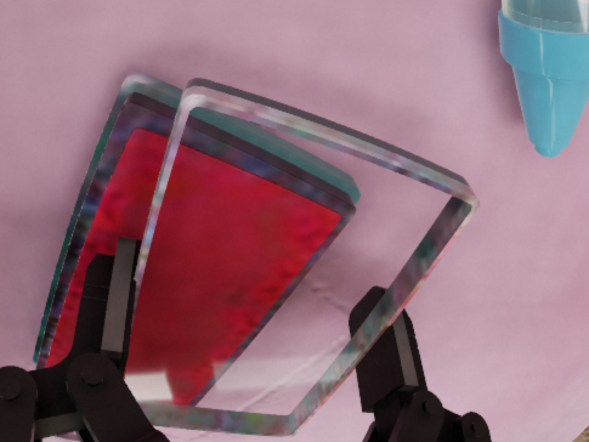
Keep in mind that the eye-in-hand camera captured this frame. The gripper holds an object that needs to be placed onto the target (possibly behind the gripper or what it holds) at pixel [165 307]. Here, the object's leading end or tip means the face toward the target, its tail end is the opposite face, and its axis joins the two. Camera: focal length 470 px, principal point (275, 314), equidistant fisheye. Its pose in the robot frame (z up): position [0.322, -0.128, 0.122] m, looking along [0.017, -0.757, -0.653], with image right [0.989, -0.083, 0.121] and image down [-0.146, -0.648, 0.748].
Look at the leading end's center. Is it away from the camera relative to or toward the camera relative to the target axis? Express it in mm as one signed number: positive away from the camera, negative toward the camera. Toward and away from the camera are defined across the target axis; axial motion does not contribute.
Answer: -8

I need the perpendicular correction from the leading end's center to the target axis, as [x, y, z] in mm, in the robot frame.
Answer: [-30.4, -2.7, 0.0]

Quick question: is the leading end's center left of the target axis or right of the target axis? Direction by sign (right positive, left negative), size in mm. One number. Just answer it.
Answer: 30

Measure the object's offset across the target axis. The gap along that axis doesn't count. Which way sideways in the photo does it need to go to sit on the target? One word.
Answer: left

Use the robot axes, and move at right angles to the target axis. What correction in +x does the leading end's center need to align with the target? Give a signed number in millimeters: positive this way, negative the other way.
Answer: -30

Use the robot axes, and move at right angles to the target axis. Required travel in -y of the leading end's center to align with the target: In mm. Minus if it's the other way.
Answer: 3

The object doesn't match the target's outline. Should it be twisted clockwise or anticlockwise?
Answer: clockwise

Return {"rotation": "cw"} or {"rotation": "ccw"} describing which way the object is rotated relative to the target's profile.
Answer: {"rotation": "ccw"}

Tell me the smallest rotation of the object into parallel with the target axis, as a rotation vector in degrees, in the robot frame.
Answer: [0, 1, 0]

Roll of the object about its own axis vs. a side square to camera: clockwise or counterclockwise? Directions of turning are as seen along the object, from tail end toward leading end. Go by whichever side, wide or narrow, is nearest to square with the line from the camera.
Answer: clockwise
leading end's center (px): (258, 307)
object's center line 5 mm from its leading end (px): (260, 320)
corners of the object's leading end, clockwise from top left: (186, 75), (477, 174), (294, 418), (112, 399)
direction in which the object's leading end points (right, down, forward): [-0.11, -0.75, 0.65]
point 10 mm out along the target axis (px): (164, 330)
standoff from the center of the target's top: 9 mm
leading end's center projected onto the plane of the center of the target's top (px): (256, 287)
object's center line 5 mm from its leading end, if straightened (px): (260, 320)
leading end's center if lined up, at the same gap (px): (164, 327)
